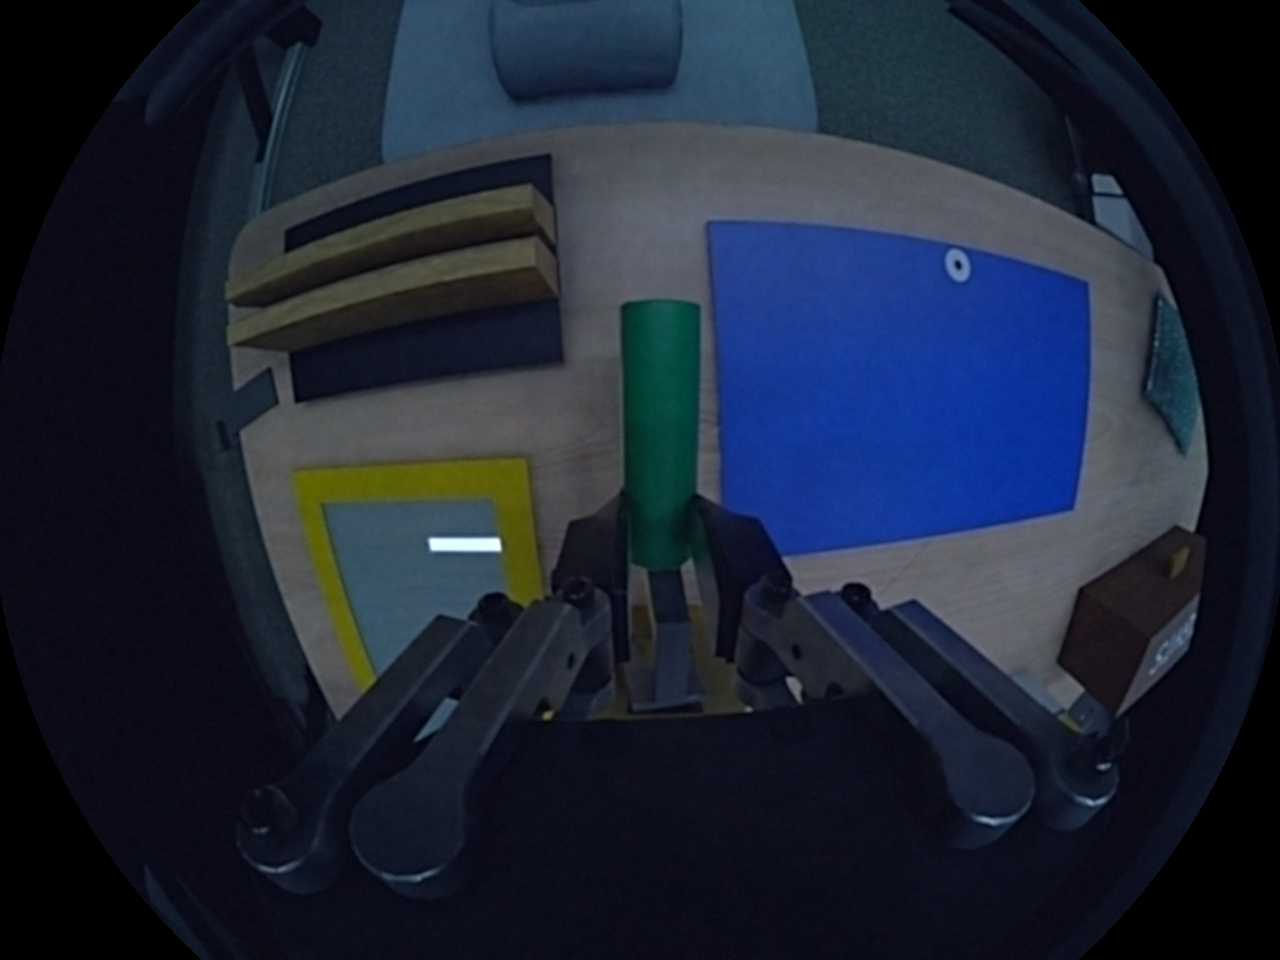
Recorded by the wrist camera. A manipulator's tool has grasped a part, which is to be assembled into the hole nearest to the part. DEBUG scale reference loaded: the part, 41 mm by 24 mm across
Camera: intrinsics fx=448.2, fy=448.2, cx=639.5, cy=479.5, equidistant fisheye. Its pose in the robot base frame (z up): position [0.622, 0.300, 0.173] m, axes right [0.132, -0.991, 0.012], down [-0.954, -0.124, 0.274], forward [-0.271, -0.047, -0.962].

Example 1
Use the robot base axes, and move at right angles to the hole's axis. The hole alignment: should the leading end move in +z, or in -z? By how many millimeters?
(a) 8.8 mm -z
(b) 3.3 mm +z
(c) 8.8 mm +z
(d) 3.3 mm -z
d

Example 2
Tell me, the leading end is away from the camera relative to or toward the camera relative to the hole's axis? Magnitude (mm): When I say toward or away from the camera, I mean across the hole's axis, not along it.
Toward, 3.5 mm

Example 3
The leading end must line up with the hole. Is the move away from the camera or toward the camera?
Away

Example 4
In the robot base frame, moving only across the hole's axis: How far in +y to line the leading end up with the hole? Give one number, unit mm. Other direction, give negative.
-2.2

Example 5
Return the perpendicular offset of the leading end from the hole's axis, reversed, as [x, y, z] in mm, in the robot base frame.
[0.3, -2.2, -3.3]

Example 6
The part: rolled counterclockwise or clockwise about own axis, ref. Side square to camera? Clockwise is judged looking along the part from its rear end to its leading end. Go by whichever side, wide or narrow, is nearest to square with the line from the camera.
Counterclockwise

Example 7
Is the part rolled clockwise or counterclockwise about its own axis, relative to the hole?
Counterclockwise

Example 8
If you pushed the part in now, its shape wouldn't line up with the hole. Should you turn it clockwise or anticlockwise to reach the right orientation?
Turn it clockwise.

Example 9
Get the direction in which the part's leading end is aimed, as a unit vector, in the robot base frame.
[-0.99, -0.14, -0.04]

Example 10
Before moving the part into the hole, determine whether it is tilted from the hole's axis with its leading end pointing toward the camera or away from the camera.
Away

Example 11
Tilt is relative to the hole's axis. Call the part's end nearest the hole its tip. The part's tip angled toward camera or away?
away

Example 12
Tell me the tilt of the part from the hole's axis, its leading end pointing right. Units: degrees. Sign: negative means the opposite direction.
0

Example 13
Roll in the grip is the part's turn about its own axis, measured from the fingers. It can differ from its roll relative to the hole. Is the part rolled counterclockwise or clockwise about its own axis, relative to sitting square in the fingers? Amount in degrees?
Counterclockwise, 10°
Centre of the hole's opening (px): [661, 673]
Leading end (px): [656, 665]
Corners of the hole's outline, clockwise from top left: [627, 639], [690, 639], [703, 712], [626, 714]
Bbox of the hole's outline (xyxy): [626, 639, 703, 714]
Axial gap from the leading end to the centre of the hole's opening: 6.9 mm
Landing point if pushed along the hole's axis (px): [656, 679]
